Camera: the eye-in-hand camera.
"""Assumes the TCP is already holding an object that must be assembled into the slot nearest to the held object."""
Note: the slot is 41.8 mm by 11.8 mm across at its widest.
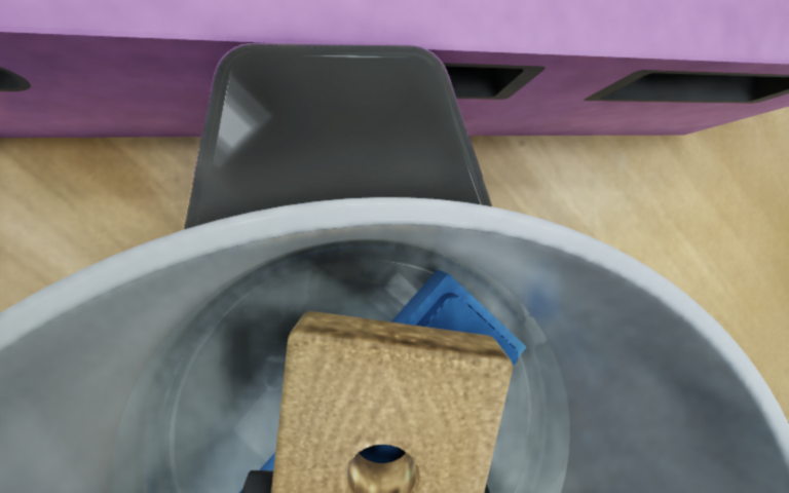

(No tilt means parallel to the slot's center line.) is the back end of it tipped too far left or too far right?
left
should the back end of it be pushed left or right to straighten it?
right
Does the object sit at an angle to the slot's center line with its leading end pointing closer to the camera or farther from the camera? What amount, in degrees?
closer, 5°
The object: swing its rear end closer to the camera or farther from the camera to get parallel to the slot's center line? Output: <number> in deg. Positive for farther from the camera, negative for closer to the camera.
-5
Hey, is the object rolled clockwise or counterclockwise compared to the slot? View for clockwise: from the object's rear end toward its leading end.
counterclockwise
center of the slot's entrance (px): (401, 81)
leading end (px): (402, 332)
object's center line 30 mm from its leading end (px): (379, 469)
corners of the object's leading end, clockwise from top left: (303, 308), (495, 334), (516, 360), (287, 330)
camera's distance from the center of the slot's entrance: 6.4 cm
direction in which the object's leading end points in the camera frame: [0.15, -0.98, -0.15]
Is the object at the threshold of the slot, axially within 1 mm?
no
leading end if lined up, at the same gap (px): (413, 331)
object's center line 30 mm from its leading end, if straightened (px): (409, 481)
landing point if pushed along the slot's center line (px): (390, 81)
